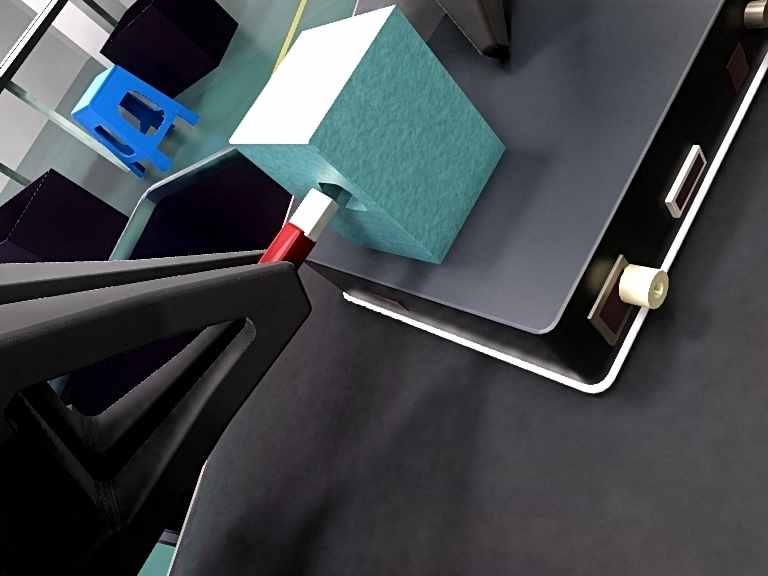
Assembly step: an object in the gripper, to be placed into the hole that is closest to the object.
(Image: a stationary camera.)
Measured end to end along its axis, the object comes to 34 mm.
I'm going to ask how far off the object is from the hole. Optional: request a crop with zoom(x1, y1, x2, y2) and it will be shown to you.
zoom(260, 140, 400, 280)
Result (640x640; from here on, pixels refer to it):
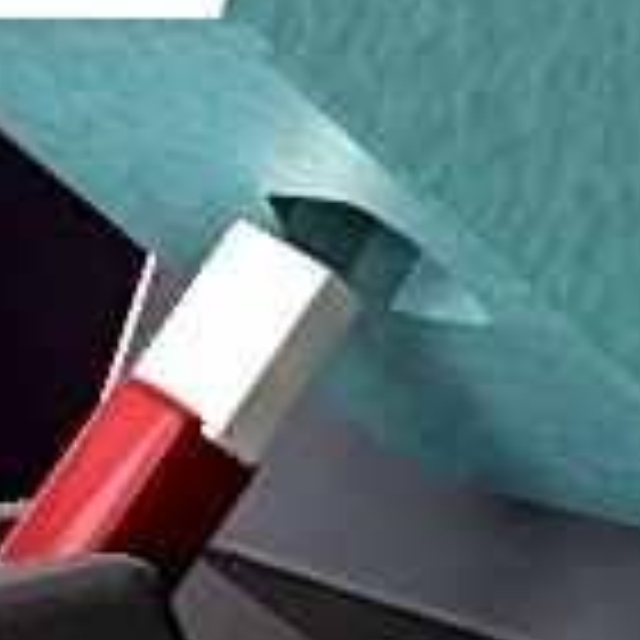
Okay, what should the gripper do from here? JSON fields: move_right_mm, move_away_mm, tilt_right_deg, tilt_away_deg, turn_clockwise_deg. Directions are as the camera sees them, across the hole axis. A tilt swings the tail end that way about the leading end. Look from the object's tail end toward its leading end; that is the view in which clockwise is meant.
{"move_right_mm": 3.2, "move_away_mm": -3.1, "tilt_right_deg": 3, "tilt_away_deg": -10, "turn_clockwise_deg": 0}
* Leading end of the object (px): (303, 258)
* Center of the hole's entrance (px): (377, 259)
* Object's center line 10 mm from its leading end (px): (193, 417)
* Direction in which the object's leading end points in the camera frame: [0.56, -0.83, 0.02]
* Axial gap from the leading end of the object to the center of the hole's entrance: 1 mm
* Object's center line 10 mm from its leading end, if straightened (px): (203, 419)
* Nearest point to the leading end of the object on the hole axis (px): (365, 279)
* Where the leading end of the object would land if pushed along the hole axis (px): (315, 239)
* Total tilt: 10°
